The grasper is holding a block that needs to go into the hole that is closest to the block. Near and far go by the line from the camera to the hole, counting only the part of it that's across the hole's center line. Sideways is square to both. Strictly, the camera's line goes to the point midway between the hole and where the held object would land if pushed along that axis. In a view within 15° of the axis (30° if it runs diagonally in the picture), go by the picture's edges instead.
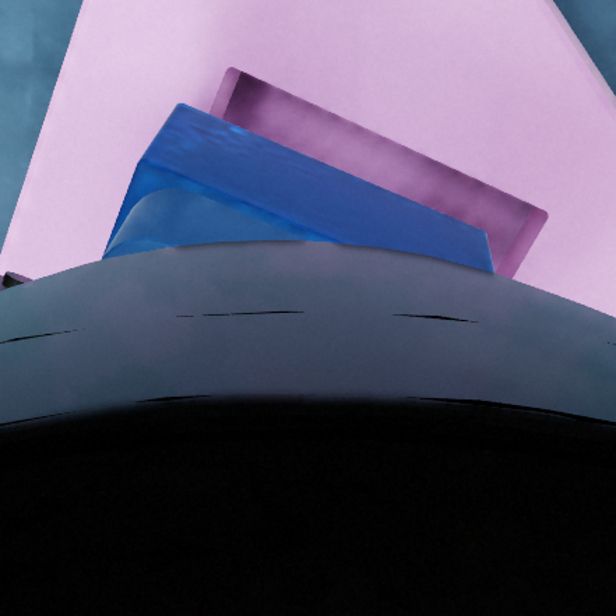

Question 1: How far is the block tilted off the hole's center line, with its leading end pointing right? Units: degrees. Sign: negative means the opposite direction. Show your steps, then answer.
Leading end at (268, 306)
10 mm back along its center line: (263, 326)
If it were straight, that would be at (258, 324)
The difference has a component of 5.2 px right
At about 5.02 px/mm, that's 5.2 / 5.02 = 1.0 mm
Its tail end leans asin(1.0 / 10) = 6° that way, so its leading end points left
So: -6

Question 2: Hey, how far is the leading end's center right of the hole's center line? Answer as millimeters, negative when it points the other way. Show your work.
Leading end at (268, 306), hole at (315, 286)
Gap along the axis ≈ 12.4 mm
Pushed straight in, it lands at (279, 285)
Its miss has a component of 32.8 px left
Scale that way ≈ 4.64 px/mm
Offset = 32.8 / 4.64 = 7.1 mm
So: -7.1

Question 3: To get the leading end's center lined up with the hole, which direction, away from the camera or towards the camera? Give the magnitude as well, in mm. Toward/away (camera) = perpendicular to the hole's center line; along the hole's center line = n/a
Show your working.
Leading end at (268, 306), hole at (315, 286)
Gap along the axis ≈ 12.4 mm
Pushed straight in, it lands at (279, 285)
Its miss has a component of 14.8 px away from the camera
Scale that way ≈ 4.29 px/mm
Offset = 14.8 / 4.29 = 3.4 mm
So: 3.4 mm towards

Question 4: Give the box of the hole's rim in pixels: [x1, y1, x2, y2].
[114, 64, 551, 482]

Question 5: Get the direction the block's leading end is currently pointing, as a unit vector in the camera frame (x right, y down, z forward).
[0.17, -0.45, 0.88]
